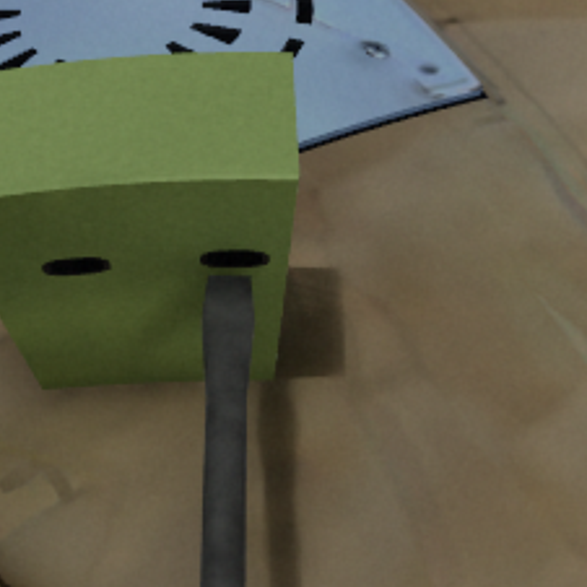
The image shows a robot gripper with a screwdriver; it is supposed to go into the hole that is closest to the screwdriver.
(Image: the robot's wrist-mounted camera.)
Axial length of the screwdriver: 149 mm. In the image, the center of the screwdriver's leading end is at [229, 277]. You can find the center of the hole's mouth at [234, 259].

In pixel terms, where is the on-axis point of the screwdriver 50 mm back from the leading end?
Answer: [228, 540]

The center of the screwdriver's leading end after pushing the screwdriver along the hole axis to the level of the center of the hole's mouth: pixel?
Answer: [228, 265]

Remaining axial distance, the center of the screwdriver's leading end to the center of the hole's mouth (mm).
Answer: 2.3 mm

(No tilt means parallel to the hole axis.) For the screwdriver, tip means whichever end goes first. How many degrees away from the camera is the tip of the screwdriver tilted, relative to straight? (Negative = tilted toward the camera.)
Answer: 12.5°

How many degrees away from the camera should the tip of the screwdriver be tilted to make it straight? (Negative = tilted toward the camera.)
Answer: -12.5°
